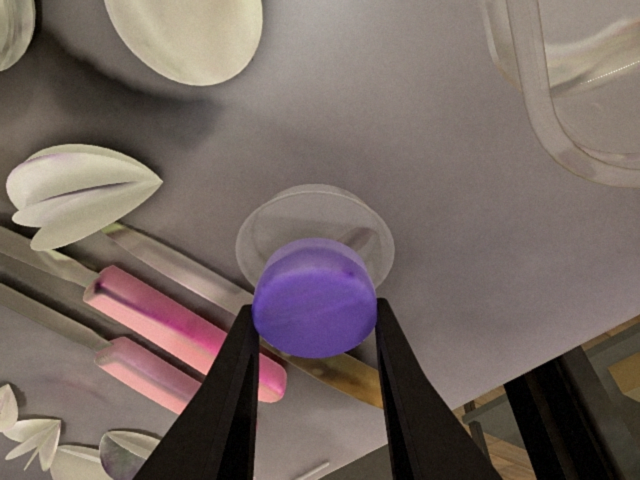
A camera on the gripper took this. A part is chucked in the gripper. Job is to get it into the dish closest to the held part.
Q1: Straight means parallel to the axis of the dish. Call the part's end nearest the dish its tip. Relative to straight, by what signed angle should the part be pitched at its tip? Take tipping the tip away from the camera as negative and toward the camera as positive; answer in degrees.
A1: +7°
